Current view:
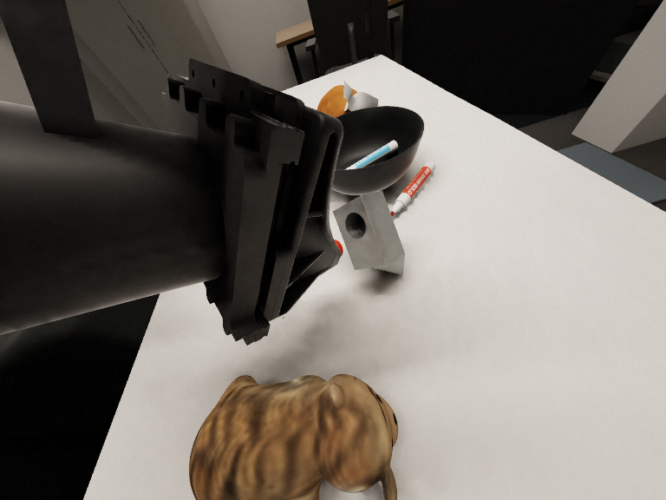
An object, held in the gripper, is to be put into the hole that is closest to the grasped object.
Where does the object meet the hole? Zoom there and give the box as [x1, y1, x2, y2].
[300, 200, 400, 300]
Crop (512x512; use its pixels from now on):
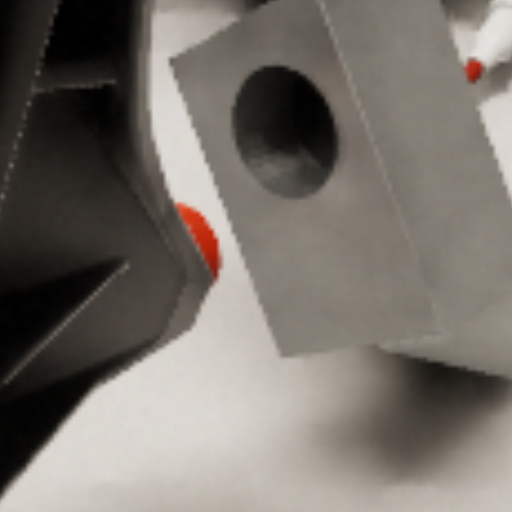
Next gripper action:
Shift the object 13.0 mm toward the top of the picture and 10.1 mm to the near side. Then slide it straight in.
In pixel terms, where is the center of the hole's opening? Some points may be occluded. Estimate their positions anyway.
[282, 133]
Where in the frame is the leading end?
[188, 247]
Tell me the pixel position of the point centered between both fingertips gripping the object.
[156, 261]
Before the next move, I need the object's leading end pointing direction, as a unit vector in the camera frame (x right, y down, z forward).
[0.73, -0.31, 0.61]
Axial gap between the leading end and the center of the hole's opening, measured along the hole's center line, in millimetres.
21.9 mm
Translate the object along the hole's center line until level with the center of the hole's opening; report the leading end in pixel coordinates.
[271, 213]
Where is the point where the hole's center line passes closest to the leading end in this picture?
[196, 163]
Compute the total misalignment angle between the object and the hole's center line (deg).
0°
